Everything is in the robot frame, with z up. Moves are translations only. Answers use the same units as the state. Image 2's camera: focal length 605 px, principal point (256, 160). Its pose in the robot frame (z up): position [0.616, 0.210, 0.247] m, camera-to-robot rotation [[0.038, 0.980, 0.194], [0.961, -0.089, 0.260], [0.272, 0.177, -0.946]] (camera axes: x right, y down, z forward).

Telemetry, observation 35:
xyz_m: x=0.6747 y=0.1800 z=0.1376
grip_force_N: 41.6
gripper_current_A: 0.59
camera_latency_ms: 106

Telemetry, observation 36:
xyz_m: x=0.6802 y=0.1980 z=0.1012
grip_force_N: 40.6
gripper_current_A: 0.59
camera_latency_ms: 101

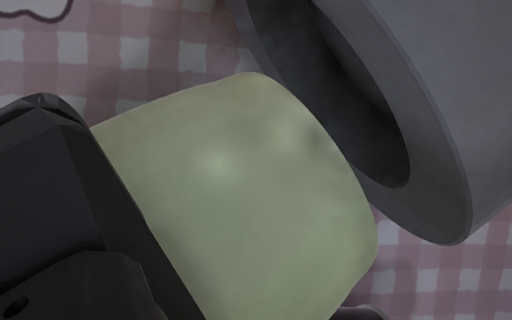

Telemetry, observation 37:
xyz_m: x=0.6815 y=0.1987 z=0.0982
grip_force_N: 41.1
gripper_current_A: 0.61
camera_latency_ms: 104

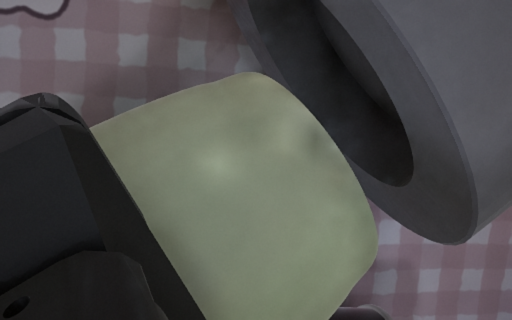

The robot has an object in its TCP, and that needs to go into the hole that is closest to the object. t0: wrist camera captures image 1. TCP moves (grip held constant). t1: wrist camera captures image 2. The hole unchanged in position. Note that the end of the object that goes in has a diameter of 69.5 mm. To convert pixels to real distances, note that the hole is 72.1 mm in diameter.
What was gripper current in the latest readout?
0.61 A
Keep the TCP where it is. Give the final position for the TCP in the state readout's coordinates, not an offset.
x=0.6815 y=0.1987 z=0.0982
